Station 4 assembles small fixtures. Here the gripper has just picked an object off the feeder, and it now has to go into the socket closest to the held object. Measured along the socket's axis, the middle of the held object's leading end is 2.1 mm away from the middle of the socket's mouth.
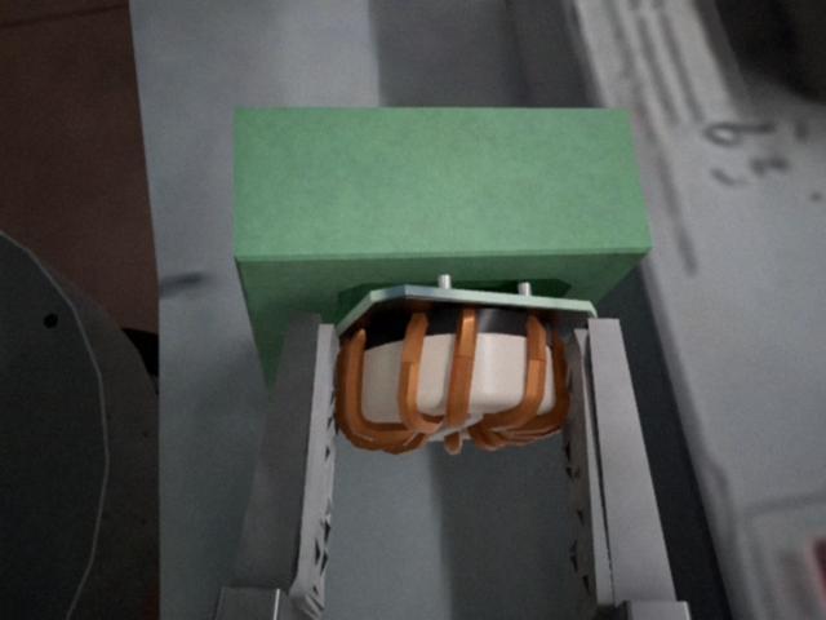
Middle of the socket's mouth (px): (442, 319)
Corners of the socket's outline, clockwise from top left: (338, 284), (580, 277), (520, 345), (332, 352)
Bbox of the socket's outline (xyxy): [332, 277, 580, 352]
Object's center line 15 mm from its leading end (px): (452, 401)
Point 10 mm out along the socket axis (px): (447, 375)
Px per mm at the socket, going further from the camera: 1.7
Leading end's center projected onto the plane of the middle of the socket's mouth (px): (444, 296)
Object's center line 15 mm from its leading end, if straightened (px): (454, 401)

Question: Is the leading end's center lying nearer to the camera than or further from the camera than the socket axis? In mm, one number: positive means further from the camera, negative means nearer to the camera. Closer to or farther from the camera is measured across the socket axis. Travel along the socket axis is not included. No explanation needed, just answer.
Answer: -12

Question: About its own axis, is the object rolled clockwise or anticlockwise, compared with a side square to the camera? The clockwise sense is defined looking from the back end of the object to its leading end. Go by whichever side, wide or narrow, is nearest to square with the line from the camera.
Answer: Clockwise

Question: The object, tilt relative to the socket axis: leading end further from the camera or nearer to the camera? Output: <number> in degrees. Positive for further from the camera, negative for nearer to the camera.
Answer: 0

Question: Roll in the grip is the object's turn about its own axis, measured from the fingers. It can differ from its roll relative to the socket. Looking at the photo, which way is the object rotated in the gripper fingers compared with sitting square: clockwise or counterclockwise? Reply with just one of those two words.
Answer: clockwise

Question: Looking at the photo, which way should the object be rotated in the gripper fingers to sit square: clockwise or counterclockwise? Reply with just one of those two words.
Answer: counterclockwise

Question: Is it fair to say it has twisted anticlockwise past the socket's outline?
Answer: No

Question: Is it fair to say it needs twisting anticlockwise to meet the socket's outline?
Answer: Yes
